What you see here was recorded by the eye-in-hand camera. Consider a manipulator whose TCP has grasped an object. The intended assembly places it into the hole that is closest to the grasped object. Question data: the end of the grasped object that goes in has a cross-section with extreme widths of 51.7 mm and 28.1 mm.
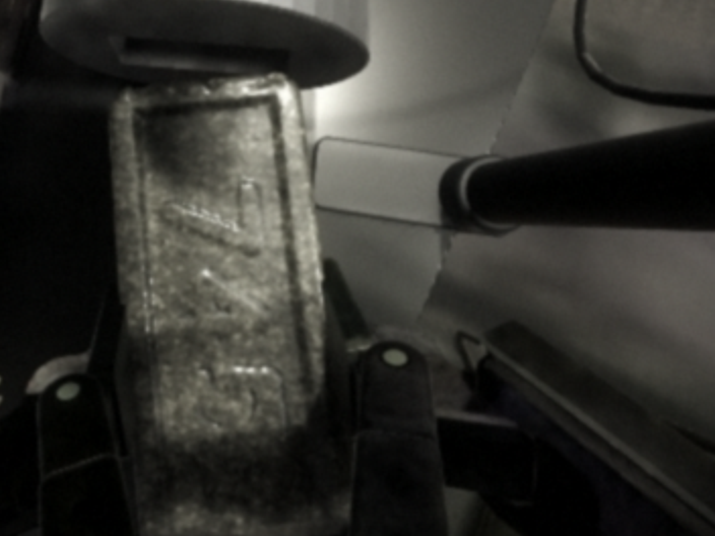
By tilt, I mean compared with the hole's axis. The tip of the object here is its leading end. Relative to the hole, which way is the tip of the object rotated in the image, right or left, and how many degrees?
Left, 11 degrees

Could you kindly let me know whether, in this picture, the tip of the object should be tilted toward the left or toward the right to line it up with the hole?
The tip should be tilted toward the right.
